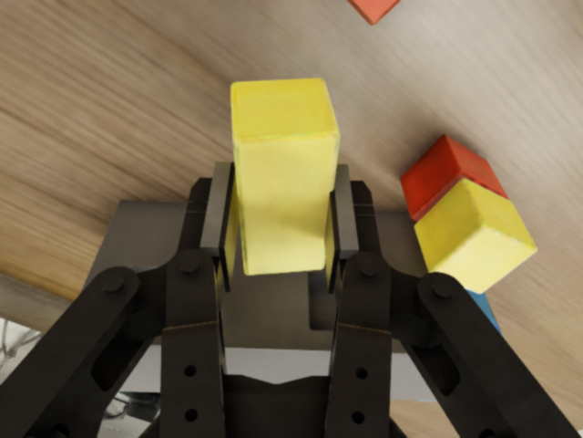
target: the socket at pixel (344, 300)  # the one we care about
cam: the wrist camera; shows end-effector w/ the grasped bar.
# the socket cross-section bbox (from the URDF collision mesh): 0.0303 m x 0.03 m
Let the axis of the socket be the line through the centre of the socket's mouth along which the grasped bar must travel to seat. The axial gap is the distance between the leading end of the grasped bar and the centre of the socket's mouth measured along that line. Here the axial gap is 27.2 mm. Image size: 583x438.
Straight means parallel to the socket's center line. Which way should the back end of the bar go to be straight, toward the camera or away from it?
Away from the camera, by 6°.

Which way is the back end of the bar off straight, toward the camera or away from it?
Toward the camera, by 6°.

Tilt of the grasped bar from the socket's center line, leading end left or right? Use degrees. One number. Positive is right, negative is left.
1

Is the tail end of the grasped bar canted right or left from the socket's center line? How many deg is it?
left, 1 deg

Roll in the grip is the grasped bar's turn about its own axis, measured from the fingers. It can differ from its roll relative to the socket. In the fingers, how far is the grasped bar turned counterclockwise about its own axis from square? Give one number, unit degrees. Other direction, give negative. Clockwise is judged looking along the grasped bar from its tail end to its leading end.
7

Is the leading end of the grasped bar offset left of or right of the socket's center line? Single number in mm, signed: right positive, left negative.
-28

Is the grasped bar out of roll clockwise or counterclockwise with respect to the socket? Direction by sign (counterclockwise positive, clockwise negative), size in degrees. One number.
7

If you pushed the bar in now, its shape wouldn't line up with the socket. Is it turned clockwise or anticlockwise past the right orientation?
It's turned anticlockwise past it.

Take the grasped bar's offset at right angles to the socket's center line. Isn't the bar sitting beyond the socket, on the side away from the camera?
Yes

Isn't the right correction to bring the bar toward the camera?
Yes
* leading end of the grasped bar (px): (281, 243)
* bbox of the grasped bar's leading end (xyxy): [241, 213, 324, 277]
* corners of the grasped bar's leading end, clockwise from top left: (241, 218), (313, 213), (324, 271), (244, 277)
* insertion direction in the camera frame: [-0.05, 0.74, 0.67]
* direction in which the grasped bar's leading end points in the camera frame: [-0.02, 0.68, 0.73]
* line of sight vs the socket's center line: 39 deg
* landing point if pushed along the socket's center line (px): (278, 289)
